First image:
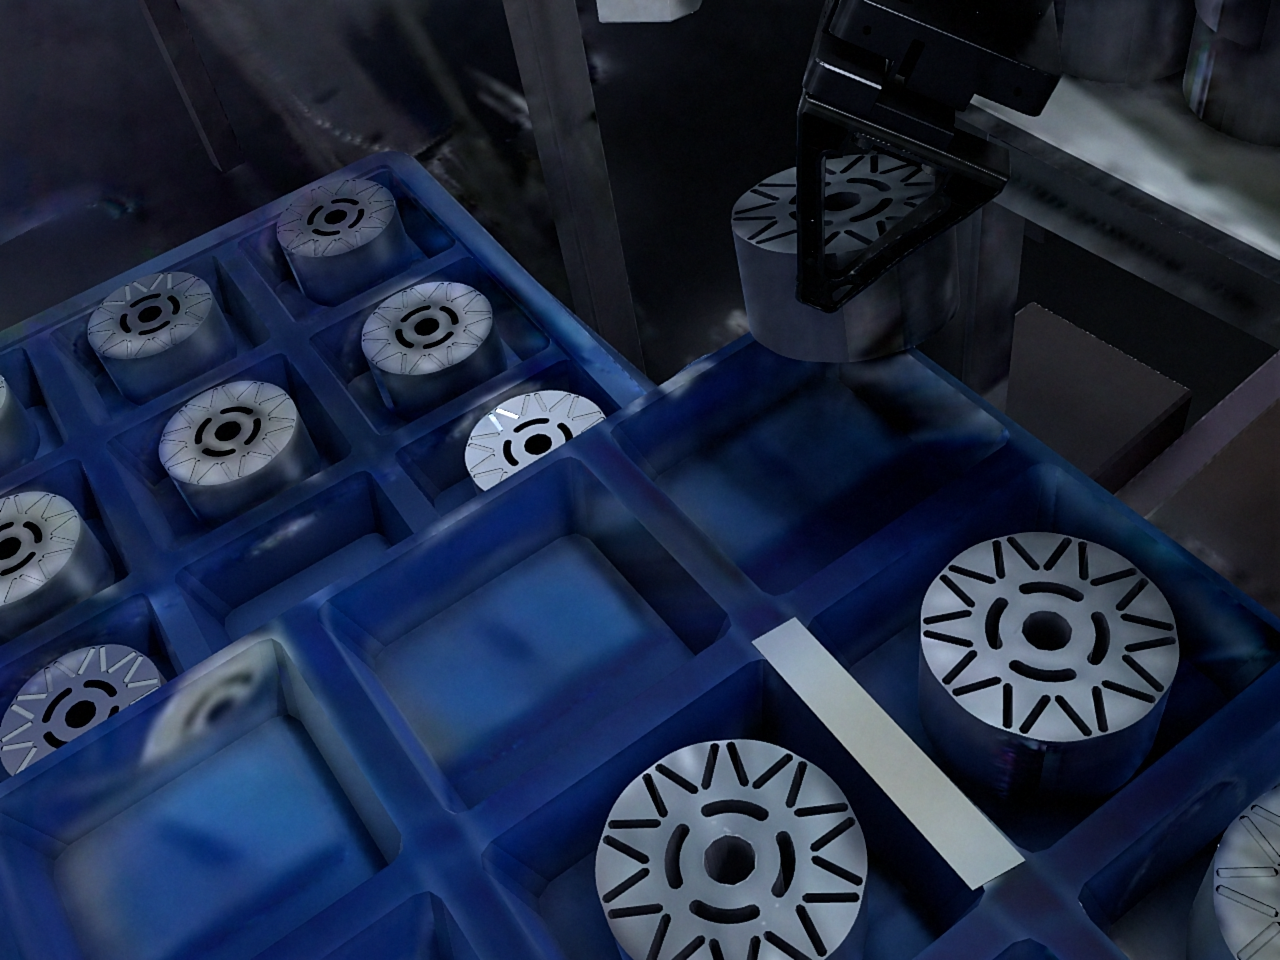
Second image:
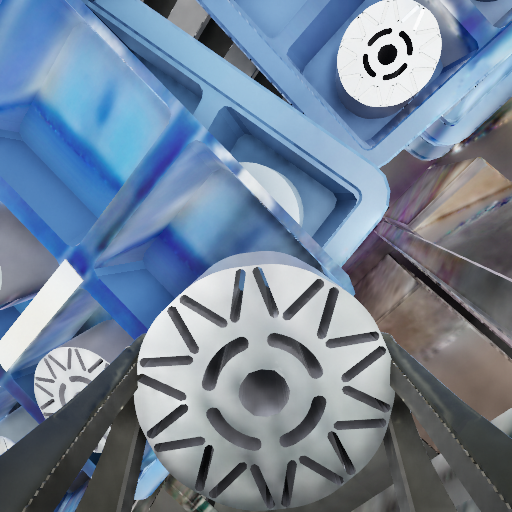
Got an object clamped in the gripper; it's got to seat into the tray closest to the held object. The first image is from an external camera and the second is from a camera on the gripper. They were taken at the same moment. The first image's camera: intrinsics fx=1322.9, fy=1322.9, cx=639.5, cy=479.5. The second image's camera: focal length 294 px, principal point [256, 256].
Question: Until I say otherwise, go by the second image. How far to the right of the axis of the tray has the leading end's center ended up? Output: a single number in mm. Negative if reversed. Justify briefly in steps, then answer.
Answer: Leading end at [261, 338], tray at [207, 280]
Gap along the axis ≈ 29.4 mm
Pushed straight in, it lands at [273, 311]
Its miss has a component of 65.3 px to the right
Scale that way ≈ 1.84 px/mm
Offset = 65.3 / 1.84 = 35.5 mm
Answer: +35.5
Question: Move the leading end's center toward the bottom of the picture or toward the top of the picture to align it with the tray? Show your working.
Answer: Leading end at [261, 338], tray at [207, 280]
Gap along the axis ≈ 29.4 mm
Pushed straight in, it lands at [273, 311]
Its miss has a component of 26.3 px toward the bottom of the picture
Scale that way ≈ 1.81 px/mm
Offset = 26.3 / 1.81 = 14.5 mm
Answer: Up
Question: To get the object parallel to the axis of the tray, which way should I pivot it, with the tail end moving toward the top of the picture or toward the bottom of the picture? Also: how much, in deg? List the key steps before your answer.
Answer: Leading end at [261, 338]
30 mm back along its center line: [263, 374]
If it were straight, that would be at [243, 381]
The difference has a component of 8.6 px toward the top of the picture
At about 2.75 px/mm, that's 8.6 / 2.75 = 3.1 mm
Its tail end leans asin(3.1 / 30) = 6° that way, so its leading end points toward the bottom of the picture
Answer: Down, 6°
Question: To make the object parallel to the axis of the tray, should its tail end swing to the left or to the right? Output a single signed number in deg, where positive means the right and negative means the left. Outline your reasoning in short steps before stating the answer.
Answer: Leading end at [261, 338]
30 mm back along its center line: [263, 374]
If it were straight, that would be at [243, 381]
The difference has a component of 19.8 px to the right
At about 3.03 px/mm, that's 19.8 / 3.03 = 6.5 mm
Its tail end leans asin(6.5 / 30) = 13° that way, so its leading end points to the left
Answer: -13
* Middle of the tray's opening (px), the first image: [804, 434]
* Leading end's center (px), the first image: [852, 306]
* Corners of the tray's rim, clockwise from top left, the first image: [602, 432], [829, 294], [1018, 436], [773, 603]
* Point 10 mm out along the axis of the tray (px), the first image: [803, 415]
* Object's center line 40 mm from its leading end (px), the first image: [840, 202]
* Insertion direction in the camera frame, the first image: [0.14, 0.64, 0.75]
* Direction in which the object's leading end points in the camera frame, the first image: [0.19, 0.80, 0.57]
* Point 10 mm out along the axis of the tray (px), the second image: [200, 286]
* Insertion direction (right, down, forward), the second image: [0.22, -0.20, 0.95]
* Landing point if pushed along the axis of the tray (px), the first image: [853, 364]
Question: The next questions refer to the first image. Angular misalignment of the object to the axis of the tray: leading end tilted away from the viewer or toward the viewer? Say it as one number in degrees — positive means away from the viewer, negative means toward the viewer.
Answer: -13
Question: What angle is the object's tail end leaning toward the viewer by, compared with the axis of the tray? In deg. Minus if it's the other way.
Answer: -13
